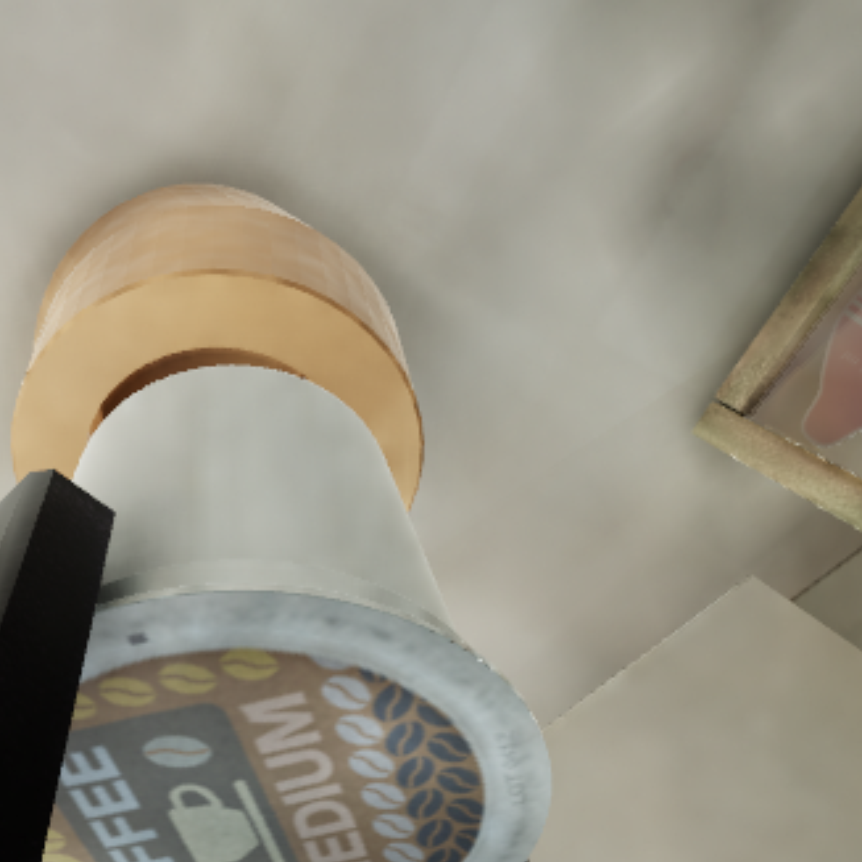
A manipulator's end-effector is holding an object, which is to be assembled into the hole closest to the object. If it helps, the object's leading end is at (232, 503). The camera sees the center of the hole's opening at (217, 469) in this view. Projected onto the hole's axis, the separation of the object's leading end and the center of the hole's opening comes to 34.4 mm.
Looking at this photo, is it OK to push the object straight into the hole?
Not yet. Shift the object 2.0 mm left and 17.9 mm farther from the camera. Then guide it straight in.
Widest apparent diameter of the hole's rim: 265 px
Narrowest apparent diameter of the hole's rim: 223 px
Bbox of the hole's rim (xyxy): [84, 347, 350, 571]
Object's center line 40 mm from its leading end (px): (237, 778)
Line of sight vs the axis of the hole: 33°
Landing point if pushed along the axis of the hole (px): (233, 364)
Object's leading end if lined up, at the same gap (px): (213, 617)
